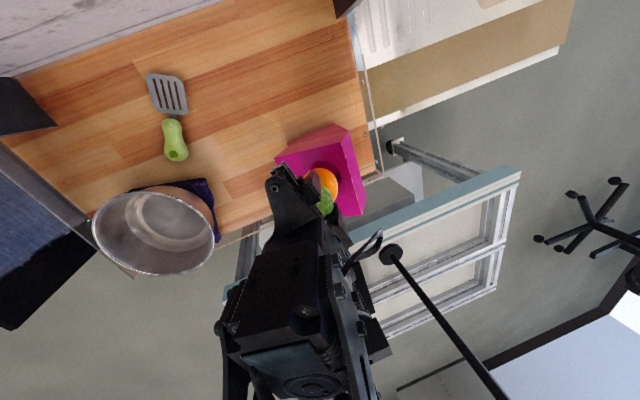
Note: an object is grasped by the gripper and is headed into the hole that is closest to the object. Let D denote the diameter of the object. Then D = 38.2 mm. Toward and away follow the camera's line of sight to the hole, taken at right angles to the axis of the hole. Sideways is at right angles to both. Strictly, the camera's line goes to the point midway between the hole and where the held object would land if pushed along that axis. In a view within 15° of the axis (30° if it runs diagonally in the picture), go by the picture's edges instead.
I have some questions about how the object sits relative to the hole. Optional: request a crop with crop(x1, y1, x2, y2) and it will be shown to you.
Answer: crop(260, 140, 360, 240)
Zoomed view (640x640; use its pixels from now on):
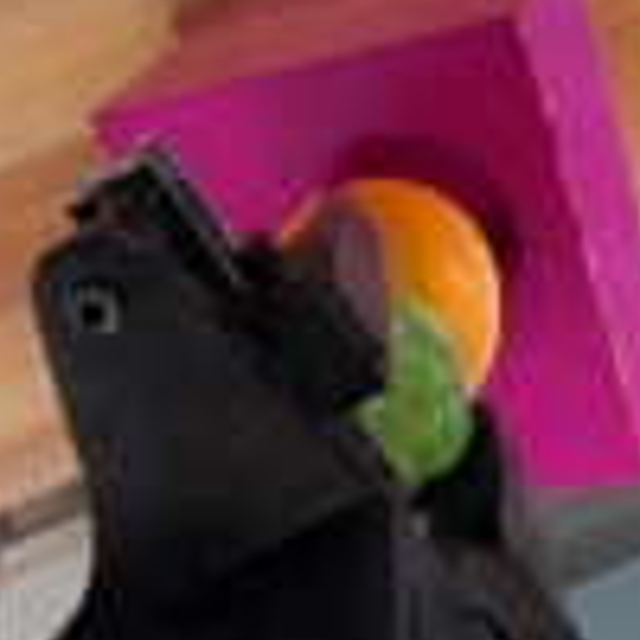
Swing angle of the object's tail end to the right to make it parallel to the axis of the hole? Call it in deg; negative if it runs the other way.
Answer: -11
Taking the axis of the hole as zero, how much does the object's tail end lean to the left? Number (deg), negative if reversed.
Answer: -11
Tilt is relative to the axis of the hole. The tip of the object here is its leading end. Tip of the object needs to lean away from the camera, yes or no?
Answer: No
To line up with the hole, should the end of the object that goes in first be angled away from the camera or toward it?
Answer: toward
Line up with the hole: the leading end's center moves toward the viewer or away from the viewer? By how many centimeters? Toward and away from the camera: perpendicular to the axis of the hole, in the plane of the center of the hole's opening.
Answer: 0.0 cm
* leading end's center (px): (383, 282)
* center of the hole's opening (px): (412, 238)
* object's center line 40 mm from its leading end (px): (369, 407)
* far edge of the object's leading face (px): (336, 369)
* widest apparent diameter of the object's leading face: 224 px
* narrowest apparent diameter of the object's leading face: 202 px
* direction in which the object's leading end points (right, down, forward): [0.05, -0.50, 0.86]
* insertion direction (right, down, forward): [0.30, -0.56, 0.77]
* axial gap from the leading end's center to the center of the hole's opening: 1.5 cm
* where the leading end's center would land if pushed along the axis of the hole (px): (409, 239)
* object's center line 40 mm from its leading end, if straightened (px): (299, 423)
